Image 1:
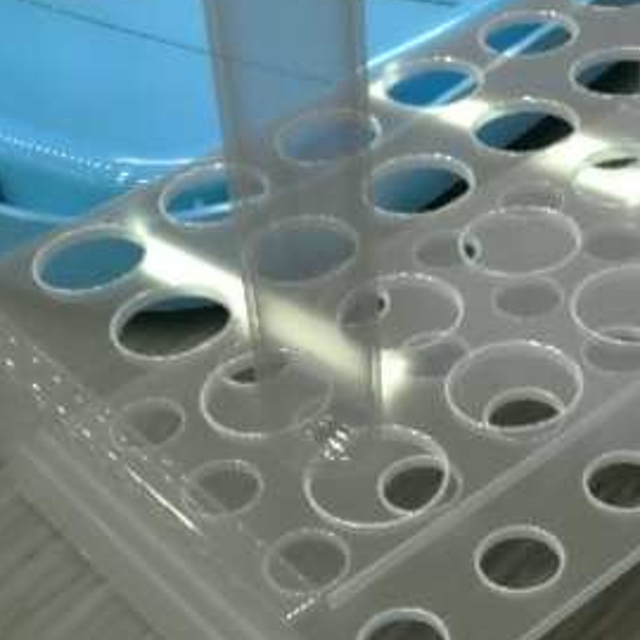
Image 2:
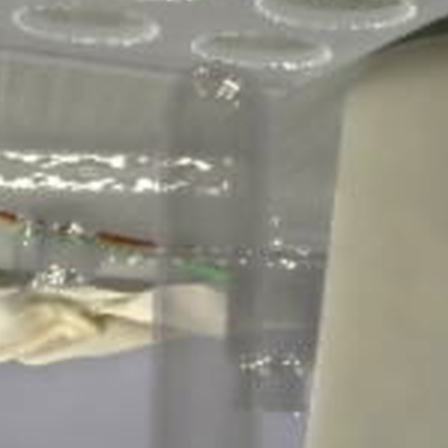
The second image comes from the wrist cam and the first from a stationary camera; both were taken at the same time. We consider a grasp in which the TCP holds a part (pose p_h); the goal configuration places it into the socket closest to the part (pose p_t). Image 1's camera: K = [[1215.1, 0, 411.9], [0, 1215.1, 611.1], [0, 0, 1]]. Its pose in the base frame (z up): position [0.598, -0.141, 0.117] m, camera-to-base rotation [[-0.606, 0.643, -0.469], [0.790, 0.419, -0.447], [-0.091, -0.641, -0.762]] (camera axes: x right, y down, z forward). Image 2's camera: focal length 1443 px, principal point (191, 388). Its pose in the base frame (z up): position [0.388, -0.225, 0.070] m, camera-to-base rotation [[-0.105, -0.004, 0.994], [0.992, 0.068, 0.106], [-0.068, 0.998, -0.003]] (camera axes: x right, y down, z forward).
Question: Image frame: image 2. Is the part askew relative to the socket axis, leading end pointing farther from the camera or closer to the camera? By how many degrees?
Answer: 5° farther
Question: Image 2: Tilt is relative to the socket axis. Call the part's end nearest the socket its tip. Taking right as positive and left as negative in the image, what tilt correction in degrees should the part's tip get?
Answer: 2°
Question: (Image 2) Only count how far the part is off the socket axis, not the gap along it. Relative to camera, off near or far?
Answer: Far
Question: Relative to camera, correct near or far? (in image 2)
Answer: Near
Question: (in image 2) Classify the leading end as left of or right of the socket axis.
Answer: Left
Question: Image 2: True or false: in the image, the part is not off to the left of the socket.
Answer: False
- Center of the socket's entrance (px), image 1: (376, 473)
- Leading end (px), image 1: (327, 465)
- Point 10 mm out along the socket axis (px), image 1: (364, 394)
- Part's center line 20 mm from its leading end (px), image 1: (310, 288)
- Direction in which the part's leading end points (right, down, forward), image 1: [0.02, 0.69, 0.73]
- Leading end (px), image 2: (219, 63)
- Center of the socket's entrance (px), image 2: (262, 51)
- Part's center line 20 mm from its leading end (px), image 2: (211, 252)
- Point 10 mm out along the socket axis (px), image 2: (255, 148)
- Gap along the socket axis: 1.0 mm
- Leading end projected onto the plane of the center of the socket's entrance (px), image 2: (219, 53)
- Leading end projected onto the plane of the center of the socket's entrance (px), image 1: (328, 472)
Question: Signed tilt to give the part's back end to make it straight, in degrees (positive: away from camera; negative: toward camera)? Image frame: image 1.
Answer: -3°
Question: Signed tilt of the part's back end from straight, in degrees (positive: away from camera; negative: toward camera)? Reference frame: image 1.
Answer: +3°
